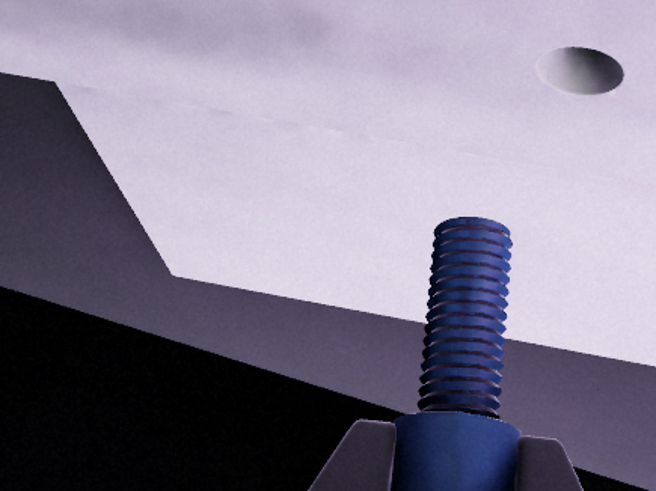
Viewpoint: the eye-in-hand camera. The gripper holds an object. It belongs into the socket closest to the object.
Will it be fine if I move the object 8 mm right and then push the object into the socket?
Not yet. Swing the object's back end 6° left, pivoting on its leading end. Then make that move, and push it straight in.
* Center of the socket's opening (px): (579, 72)
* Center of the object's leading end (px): (473, 232)
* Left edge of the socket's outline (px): (537, 66)
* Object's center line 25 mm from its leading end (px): (452, 479)
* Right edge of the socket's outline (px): (622, 79)
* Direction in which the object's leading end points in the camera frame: [0.10, -0.95, 0.29]
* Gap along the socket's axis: 20 mm
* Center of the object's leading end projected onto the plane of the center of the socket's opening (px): (507, 61)
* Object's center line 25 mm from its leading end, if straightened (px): (424, 475)
